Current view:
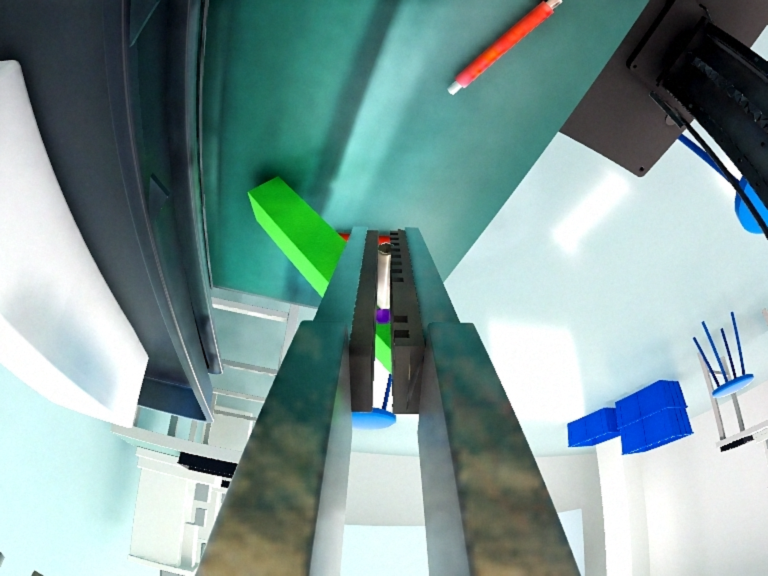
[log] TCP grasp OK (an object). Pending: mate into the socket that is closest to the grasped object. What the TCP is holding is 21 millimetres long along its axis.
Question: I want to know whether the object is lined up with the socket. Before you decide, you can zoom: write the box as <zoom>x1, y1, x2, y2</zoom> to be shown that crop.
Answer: <zoom>300, 210, 460, 370</zoom>
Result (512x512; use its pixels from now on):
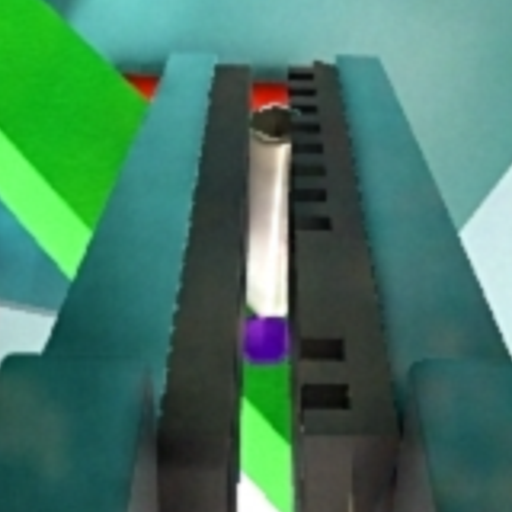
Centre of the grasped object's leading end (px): (271, 298)
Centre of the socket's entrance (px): (264, 338)
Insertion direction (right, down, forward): [-0.02, 0.57, 0.82]
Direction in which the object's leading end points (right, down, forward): [-0.01, 0.61, 0.79]
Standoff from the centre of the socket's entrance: 14.5 mm
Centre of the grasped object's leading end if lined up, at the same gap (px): (266, 252)
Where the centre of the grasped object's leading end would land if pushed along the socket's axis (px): (268, 381)
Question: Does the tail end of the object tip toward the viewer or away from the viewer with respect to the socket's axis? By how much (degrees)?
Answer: Away, 3 degrees
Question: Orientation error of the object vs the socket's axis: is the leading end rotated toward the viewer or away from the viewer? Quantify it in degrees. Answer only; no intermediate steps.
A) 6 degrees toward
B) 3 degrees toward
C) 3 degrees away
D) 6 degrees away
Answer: B
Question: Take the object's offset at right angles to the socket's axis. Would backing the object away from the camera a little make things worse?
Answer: No
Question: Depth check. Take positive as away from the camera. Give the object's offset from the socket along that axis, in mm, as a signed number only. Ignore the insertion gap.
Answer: -4.7
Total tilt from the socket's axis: 3 degrees
